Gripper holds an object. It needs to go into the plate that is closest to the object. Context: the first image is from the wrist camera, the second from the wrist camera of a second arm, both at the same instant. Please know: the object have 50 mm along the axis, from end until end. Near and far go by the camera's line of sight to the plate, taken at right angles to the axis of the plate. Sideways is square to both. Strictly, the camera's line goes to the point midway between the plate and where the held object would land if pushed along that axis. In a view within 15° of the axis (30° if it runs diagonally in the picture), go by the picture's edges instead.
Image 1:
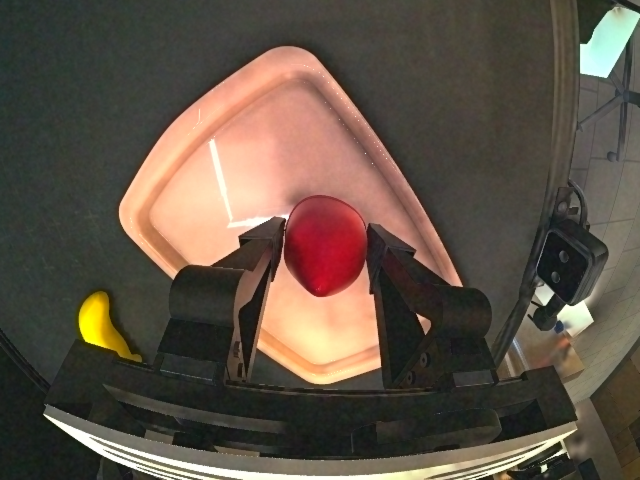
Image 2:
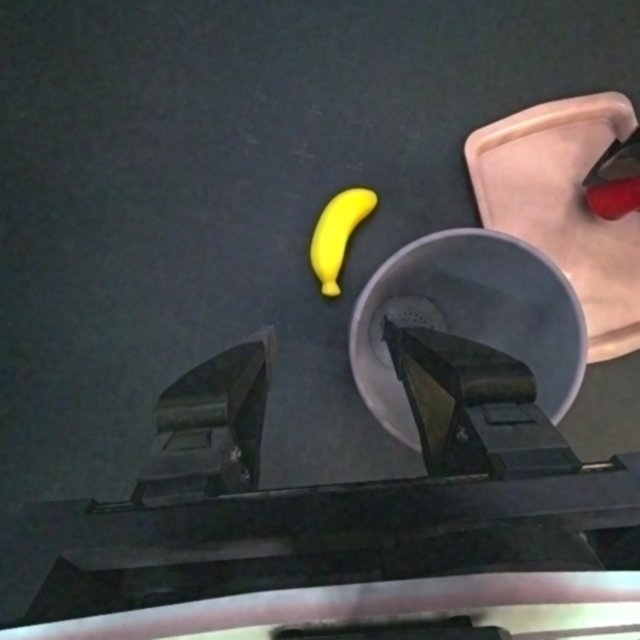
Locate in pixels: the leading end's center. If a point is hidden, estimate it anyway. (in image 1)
(323, 234)

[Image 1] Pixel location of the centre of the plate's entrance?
(311, 273)

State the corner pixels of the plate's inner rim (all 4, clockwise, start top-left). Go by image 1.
(120, 218), (300, 43), (471, 312), (317, 383)

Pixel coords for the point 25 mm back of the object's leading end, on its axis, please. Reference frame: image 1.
(325, 257)

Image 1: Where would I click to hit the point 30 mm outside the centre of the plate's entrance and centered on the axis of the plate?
(309, 310)

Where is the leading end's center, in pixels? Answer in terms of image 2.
(607, 196)

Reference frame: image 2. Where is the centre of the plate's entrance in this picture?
(579, 230)

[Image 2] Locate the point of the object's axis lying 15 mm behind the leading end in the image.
(627, 186)

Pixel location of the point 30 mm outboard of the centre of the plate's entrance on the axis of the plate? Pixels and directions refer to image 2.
(615, 217)

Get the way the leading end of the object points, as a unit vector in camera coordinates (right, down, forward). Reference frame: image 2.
[-0.04, 0.10, 0.99]

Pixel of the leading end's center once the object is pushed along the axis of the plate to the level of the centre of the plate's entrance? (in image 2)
(600, 199)

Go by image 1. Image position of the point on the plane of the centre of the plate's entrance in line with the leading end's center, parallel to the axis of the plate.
(323, 228)

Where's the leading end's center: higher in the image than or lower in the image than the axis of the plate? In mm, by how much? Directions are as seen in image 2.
18.0 mm higher

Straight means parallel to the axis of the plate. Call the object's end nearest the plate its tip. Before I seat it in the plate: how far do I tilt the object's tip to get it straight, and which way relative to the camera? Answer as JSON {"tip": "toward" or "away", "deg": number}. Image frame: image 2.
{"tip": "away", "deg": 4.8}

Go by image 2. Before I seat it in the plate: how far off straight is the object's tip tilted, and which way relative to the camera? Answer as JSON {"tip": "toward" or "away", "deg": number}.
{"tip": "toward", "deg": 4.8}

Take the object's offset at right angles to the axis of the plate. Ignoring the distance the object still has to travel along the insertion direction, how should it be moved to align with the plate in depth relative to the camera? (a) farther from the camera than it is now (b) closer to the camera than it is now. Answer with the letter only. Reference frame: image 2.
b

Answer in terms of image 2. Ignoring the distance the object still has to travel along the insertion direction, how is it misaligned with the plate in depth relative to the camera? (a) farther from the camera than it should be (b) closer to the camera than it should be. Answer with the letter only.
a

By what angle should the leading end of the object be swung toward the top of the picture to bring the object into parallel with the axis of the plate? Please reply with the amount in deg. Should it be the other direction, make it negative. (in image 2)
4.5

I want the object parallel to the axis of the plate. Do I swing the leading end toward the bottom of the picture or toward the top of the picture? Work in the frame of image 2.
up
